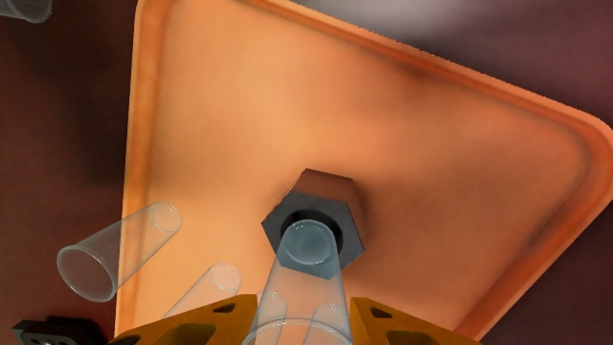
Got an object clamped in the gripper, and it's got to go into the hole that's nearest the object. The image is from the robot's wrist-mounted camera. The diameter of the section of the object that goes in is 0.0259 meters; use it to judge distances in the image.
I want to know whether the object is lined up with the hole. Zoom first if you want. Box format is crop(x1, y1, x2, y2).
crop(200, 135, 410, 345)
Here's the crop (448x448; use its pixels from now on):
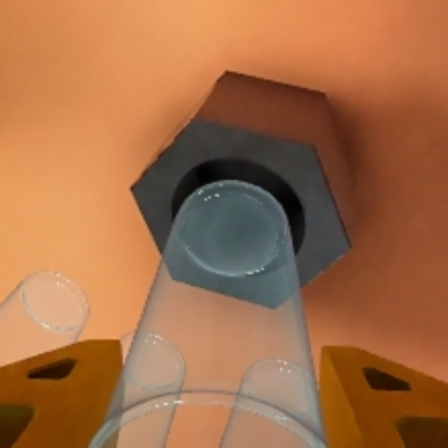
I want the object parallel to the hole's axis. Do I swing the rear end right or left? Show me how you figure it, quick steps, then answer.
Leading end at [231, 230]
30 mm back along its center line: [222, 340]
If it were straight, that would be at [189, 338]
The difference has a component of 31.3 px right
At about 6.32 px/mm, that's 31.3 / 6.32 = 5.0 mm
Its rear end leans asin(5.0 / 30) = 10° that way, so its leading end points left
=> left
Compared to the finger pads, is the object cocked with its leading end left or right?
right
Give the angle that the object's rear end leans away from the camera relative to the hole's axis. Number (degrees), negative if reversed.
-4
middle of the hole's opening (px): [236, 219]
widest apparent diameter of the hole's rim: 139 px
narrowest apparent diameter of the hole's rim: 113 px
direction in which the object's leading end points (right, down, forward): [0.06, -0.35, 0.93]
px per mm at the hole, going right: 4.8
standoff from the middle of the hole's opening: 3.8 mm
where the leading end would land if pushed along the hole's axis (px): [235, 219]
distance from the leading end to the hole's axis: 0.2 mm
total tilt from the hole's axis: 10°
